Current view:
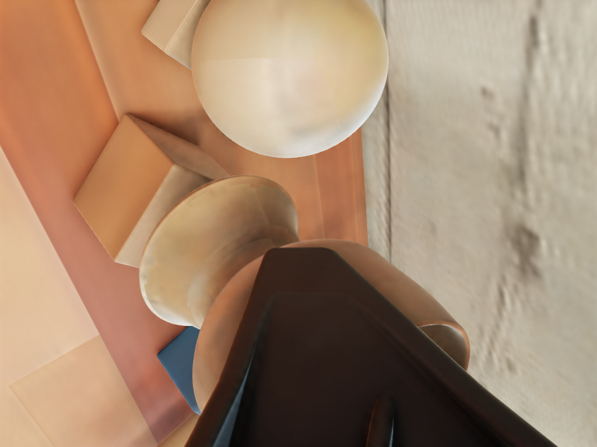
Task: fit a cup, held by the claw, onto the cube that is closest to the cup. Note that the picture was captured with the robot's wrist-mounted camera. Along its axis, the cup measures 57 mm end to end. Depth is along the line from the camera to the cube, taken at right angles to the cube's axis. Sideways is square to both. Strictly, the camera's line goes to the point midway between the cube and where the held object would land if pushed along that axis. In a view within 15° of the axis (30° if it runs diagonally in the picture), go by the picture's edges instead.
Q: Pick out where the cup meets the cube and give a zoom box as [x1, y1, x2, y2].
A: [90, 70, 380, 360]
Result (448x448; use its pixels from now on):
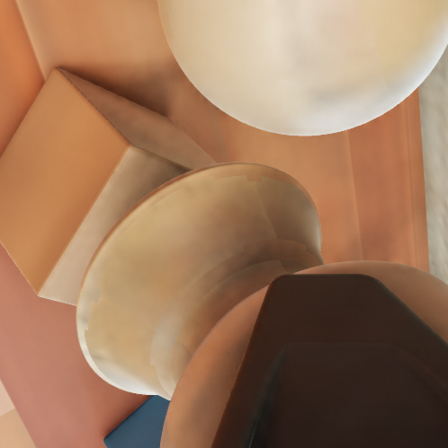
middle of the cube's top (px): (149, 244)
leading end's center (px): (199, 276)
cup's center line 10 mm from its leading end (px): (233, 314)
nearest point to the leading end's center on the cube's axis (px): (203, 307)
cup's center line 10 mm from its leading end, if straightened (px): (233, 314)
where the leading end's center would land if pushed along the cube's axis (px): (144, 215)

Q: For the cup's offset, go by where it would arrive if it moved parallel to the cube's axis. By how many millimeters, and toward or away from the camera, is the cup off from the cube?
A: 5.8 mm toward the camera.

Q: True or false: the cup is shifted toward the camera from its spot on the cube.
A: True
